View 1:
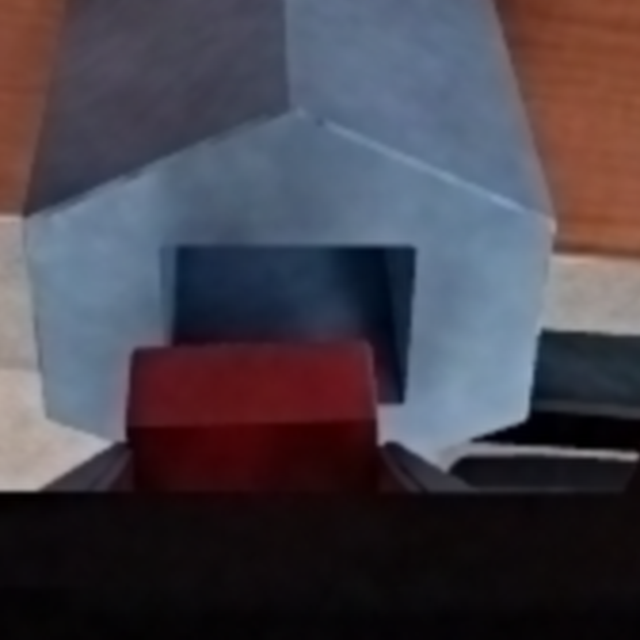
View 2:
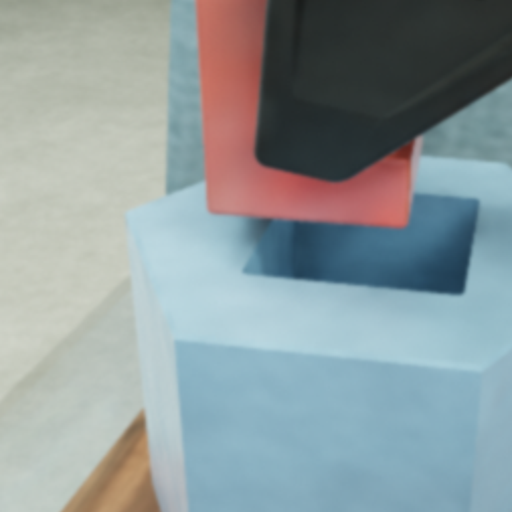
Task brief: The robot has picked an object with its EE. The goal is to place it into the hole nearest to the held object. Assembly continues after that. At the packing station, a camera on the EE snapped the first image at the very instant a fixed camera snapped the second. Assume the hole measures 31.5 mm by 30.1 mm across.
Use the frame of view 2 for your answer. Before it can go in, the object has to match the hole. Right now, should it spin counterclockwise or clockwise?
clockwise

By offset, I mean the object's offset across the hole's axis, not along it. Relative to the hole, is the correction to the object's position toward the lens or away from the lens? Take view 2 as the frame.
Toward the lens

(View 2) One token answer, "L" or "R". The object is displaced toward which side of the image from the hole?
L

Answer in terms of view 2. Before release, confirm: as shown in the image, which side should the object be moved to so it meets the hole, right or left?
Right
